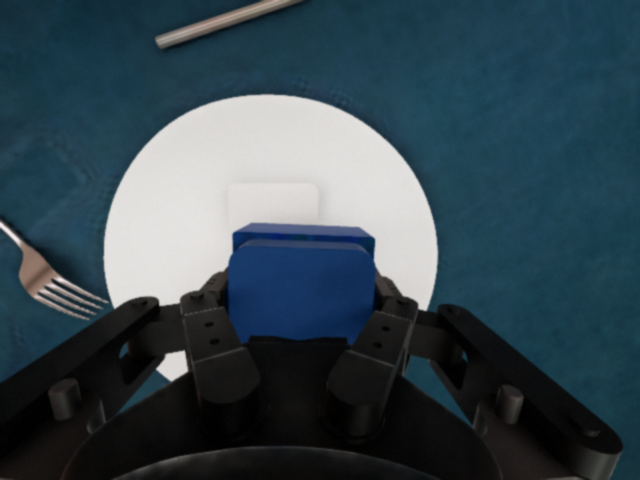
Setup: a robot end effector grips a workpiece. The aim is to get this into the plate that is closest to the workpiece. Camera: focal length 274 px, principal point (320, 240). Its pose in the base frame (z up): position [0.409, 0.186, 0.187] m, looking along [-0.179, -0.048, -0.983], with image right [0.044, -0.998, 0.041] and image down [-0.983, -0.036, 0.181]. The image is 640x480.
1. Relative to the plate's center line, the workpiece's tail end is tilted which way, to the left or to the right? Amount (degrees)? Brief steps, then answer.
Leading end at (304, 277)
50 mm back along its center line: (301, 314)
If it were straight, that would be at (302, 314)
The difference has a component of 0.9 px to the left
At about 2.31 px/mm, that's 0.9 / 2.31 = 0.4 mm
Its tail end leans asin(0.4 / 50) = 0° that way
Answer: 0°
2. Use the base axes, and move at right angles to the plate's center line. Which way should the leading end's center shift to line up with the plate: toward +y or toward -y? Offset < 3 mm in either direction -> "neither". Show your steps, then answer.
Move to the right ≈ -18.4 mm, along [-0.19, -0.98, 0.00]
Move further from the camera ≈ 1.9 mm, along [-0.98, 0.19, 0.00]
y: -18.4 × -0.98 + 1.9 × 0.19 = 18.4 mm
Answer: +y
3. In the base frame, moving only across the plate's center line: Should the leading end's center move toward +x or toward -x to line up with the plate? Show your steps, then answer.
Move to the right ≈ -18.4 mm, along [-0.19, -0.98, 0.00]
Move further from the camera ≈ 1.9 mm, along [-0.98, 0.19, 0.00]
x: -18.4 × -0.19 + 1.9 × -0.98 = 1.6 mm
Answer: +x
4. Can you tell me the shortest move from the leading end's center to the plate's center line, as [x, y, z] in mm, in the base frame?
[1.6, 18.4, 0.0]
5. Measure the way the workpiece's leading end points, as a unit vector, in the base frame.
[0.00, -0.01, -1.00]
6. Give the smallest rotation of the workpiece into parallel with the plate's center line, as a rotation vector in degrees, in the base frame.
[0, 0, 0]
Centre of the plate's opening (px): (275, 271)
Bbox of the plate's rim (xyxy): [109, 101, 432, 409]
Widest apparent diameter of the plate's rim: 323 px
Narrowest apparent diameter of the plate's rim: 307 px
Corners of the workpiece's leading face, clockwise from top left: (250, 222), (361, 226), (353, 329), (249, 326)
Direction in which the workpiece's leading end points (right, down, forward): [-0.03, -0.18, 0.98]
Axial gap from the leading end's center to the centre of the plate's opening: 6.6 mm
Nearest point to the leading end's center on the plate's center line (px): (273, 274)
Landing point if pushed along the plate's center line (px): (304, 274)
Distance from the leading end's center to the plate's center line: 18.5 mm
